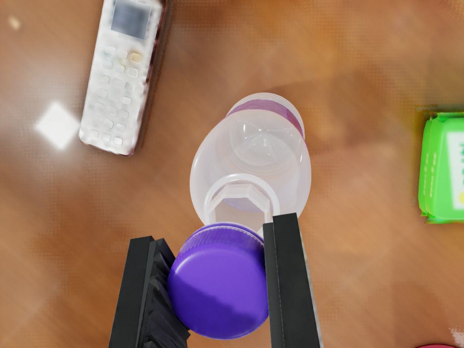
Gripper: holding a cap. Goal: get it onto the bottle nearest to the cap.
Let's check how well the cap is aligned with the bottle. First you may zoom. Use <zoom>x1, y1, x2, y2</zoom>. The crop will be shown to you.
<zoom>130, 138, 340, 348</zoom>
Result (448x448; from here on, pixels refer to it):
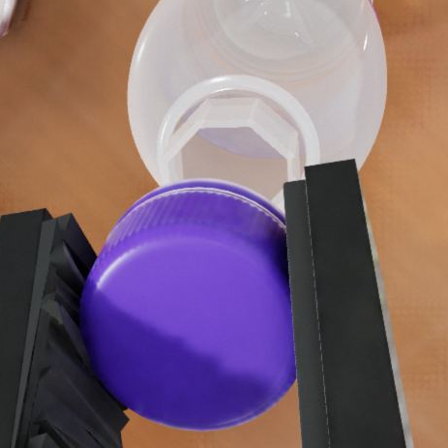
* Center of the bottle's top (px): [228, 184]
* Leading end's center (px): [207, 274]
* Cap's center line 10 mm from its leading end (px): [197, 309]
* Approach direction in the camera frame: [0.12, -0.25, 0.96]
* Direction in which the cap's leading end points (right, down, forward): [0.12, -0.27, 0.96]
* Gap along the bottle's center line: 27.6 mm
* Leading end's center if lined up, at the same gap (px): [207, 255]
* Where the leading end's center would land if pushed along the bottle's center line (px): [227, 200]
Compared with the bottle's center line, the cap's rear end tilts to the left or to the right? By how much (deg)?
Right, 0.2°
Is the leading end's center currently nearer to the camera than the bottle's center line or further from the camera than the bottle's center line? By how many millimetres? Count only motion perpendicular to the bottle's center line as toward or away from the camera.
Further, 2.8 mm
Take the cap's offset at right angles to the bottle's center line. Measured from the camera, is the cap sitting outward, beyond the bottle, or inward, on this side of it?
Outward
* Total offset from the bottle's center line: 2.9 mm
